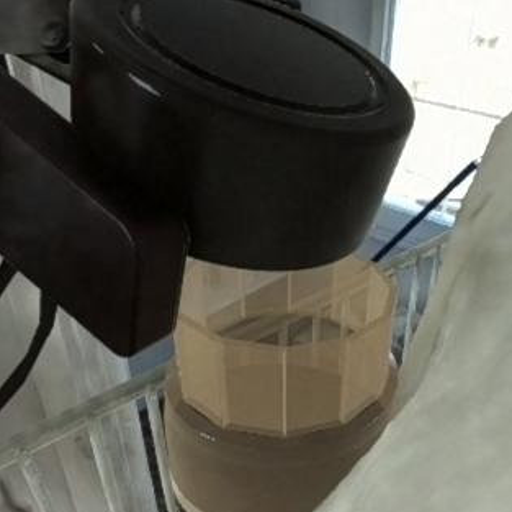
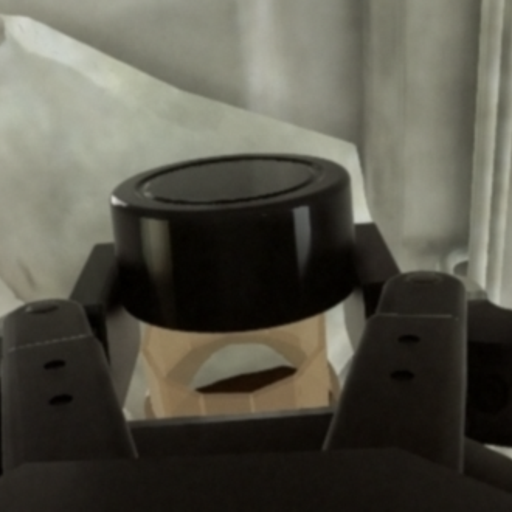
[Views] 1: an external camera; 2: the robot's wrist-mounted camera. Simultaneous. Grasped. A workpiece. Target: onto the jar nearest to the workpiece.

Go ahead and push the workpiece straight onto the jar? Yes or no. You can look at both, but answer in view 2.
No. Tilt the workpiece's top 17.4° toward the viewer, pivoting on its bottom. Move the workpiece 1.9 mm to the left and 7.6 mm away from the viewer. Then push it straight on.

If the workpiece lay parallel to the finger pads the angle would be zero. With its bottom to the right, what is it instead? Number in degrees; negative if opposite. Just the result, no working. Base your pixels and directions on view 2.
0.6
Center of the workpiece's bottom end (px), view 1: (238, 177)
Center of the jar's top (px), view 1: (286, 284)
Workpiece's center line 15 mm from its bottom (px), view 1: (257, 85)
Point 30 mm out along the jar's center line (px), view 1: (285, 100)
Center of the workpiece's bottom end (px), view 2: (239, 284)
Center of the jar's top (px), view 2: (234, 330)
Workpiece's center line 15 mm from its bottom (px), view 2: (231, 207)
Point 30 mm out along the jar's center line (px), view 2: (220, 206)
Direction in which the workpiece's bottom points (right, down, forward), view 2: [0.09, 0.98, 0.19]
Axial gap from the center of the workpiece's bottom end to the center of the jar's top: 17.3 mm
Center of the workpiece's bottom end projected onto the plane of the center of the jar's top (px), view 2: (246, 355)
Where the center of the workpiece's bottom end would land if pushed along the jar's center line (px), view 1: (243, 275)

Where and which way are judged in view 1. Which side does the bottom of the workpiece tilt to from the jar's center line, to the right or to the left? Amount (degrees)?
12.6° left

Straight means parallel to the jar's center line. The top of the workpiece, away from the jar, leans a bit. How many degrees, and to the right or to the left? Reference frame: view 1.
12.6° to the right
